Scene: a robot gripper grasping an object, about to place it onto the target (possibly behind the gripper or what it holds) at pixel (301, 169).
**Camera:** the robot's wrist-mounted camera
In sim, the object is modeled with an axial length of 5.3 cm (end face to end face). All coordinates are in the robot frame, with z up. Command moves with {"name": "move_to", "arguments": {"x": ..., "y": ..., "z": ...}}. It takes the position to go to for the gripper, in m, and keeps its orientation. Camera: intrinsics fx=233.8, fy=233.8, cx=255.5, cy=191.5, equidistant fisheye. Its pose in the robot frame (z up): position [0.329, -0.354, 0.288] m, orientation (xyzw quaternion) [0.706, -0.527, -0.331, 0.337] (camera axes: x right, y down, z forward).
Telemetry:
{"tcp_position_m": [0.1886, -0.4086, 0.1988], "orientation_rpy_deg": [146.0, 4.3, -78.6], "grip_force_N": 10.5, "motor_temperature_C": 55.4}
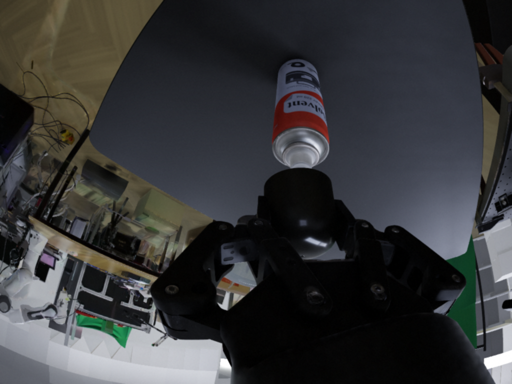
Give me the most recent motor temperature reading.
55.4 C
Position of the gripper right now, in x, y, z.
[0.1886, -0.4086, 0.1988]
